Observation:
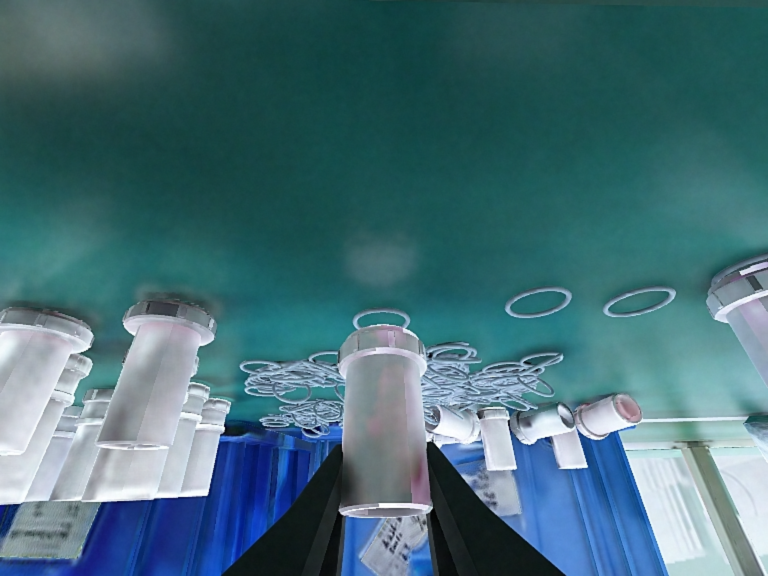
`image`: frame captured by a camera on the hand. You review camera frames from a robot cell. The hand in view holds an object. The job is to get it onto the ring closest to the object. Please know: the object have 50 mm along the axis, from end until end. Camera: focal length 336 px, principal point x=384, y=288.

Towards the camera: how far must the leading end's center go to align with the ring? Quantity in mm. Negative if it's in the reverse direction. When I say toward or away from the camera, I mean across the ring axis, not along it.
-15
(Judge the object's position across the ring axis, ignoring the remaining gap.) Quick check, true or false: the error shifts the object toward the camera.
True
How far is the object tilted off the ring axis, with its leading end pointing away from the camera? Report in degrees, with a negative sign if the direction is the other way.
9
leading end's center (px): x=382, y=343
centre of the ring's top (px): x=381, y=323
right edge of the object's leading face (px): x=419, y=343
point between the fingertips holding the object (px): x=385, y=459
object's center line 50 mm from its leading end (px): x=385, y=511
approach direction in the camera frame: [-0.03, -0.86, 0.51]
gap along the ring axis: 15 mm
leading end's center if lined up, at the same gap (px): x=382, y=358
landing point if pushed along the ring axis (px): x=381, y=306
